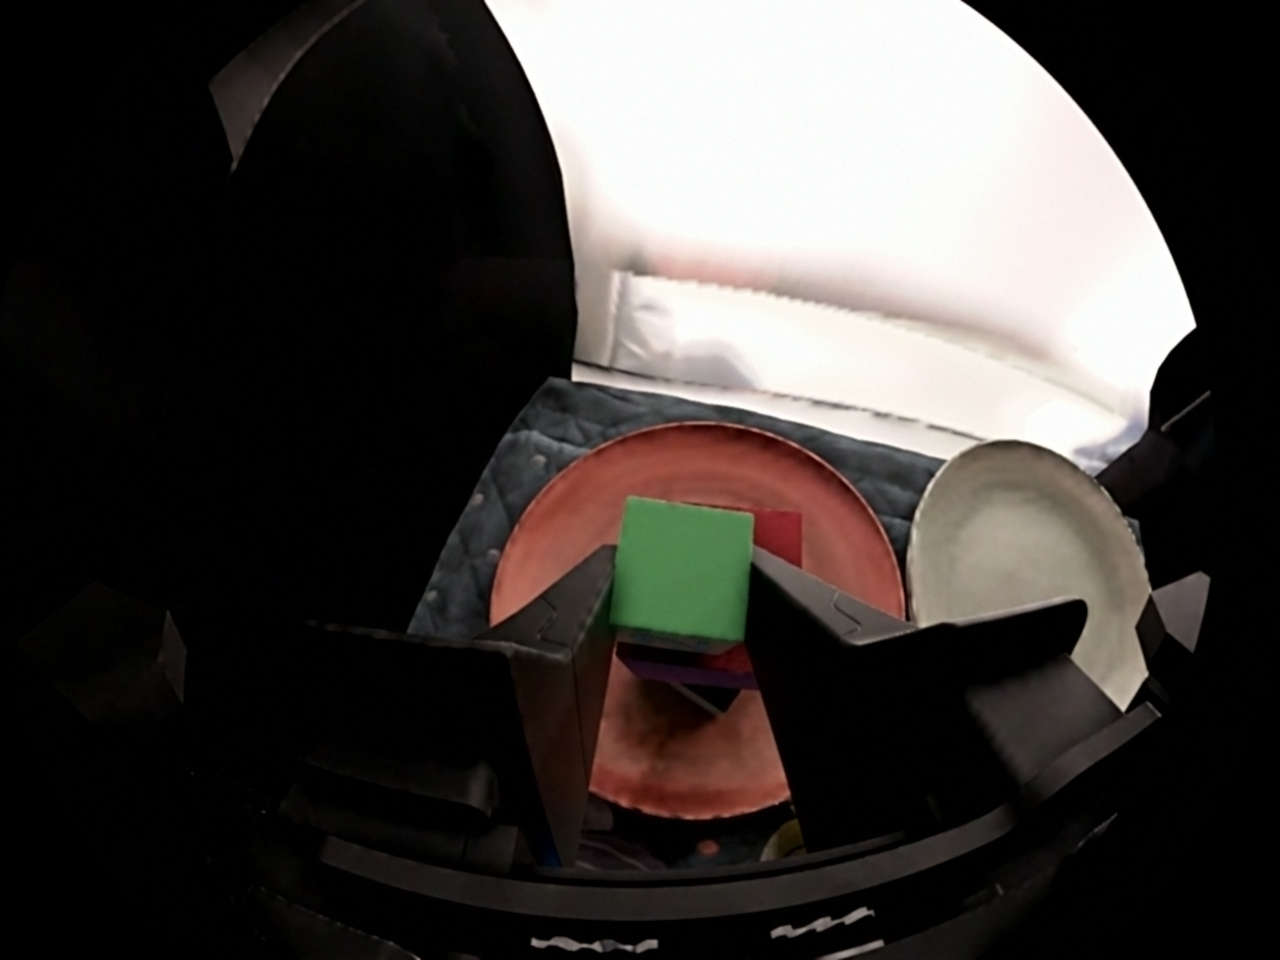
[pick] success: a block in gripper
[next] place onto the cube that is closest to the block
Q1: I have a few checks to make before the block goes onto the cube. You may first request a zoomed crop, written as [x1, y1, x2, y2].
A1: [480, 400, 890, 810]
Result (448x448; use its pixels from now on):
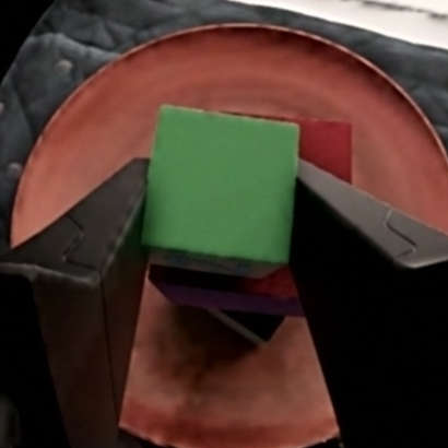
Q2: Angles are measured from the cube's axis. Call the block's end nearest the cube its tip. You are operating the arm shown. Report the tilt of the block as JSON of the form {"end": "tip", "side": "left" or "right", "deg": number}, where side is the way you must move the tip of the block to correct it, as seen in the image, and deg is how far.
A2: {"end": "tip", "side": "right", "deg": 7}
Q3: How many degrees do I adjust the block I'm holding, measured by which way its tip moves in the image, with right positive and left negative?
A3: 7°
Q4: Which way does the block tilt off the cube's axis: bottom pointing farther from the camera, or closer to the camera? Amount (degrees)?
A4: 4° farther
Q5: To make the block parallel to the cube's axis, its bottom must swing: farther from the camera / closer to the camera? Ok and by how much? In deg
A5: 4° closer
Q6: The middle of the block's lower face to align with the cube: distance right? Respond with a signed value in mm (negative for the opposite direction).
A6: 11.8
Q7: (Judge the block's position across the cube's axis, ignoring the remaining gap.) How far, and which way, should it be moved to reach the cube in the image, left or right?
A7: 11.8 mm right
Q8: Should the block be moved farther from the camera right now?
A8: Yes
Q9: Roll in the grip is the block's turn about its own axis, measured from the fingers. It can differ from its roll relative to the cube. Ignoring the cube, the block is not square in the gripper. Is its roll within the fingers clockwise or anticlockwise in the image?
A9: Clockwise
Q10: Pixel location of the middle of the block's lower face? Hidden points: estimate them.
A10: [210, 214]
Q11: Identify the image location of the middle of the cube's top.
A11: [257, 198]
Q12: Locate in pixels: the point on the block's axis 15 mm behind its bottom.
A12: [216, 199]
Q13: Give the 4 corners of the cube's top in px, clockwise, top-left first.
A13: [177, 105], [353, 121], [347, 301], [145, 280]
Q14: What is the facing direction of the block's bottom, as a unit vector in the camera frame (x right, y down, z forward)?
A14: [-0.01, 0.46, 0.89]
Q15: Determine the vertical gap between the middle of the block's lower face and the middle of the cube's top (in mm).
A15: 5.1
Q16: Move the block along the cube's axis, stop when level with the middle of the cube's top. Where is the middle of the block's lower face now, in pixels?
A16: [211, 220]
